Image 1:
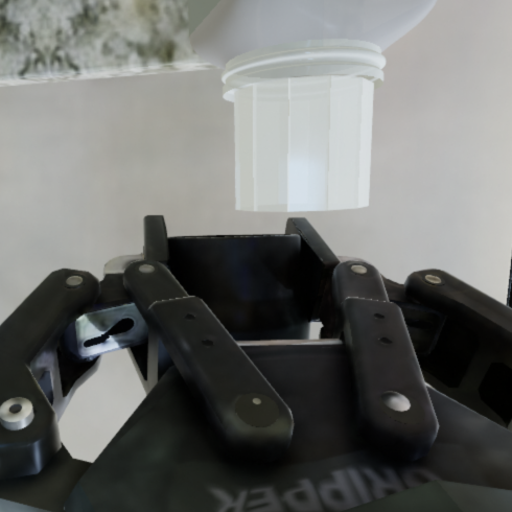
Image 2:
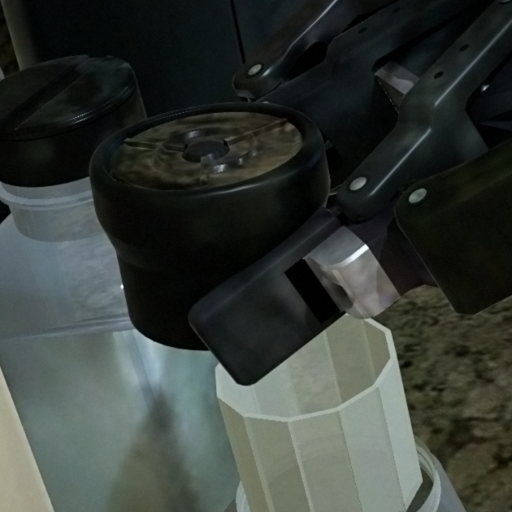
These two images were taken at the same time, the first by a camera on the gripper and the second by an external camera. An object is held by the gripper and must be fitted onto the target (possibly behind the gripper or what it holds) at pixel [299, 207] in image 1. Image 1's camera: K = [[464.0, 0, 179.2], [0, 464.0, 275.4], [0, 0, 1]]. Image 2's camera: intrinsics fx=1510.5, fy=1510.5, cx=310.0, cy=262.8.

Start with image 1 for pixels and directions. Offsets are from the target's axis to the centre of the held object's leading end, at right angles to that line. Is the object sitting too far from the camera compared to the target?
Yes
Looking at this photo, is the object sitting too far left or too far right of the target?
It's sitting too far left.
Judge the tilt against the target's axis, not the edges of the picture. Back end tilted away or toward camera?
toward
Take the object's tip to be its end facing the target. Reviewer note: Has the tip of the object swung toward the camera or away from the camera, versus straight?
The tip has swung 6° away from the camera.
